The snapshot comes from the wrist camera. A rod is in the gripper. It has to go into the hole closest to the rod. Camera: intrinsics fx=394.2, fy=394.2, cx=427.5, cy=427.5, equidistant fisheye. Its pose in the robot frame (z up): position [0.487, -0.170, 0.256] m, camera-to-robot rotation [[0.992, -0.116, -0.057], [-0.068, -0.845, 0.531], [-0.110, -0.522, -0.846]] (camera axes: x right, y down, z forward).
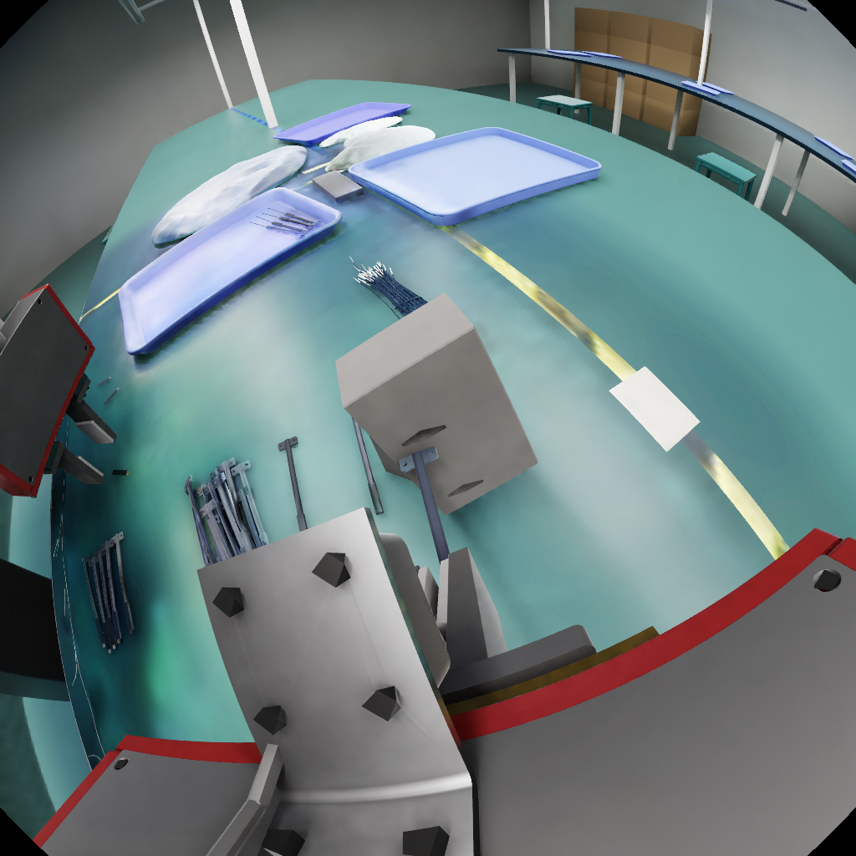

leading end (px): [416, 453]
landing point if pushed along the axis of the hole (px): [415, 449]
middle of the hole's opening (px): [423, 435]
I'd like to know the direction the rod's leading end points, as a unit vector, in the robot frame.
[-0.17, 0.95, -0.25]
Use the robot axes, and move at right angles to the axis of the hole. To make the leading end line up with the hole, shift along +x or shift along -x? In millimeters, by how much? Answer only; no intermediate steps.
+x, 4.8 mm
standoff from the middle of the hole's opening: 2.4 mm
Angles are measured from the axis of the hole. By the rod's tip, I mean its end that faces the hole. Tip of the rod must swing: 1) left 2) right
1
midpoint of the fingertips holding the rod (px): [450, 594]
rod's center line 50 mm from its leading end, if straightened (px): [449, 542]
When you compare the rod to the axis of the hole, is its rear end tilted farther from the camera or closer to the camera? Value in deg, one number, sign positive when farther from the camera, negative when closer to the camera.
1
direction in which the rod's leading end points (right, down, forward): [-0.21, -0.66, 0.73]
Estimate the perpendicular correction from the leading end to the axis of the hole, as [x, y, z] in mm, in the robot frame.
[4.8, 3.2, 7.0]
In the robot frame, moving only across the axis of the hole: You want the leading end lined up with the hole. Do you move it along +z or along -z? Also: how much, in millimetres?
+z, 7.0 mm
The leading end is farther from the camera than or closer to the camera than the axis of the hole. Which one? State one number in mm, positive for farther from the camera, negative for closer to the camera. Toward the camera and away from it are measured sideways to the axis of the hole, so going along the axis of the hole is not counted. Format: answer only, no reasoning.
6.9
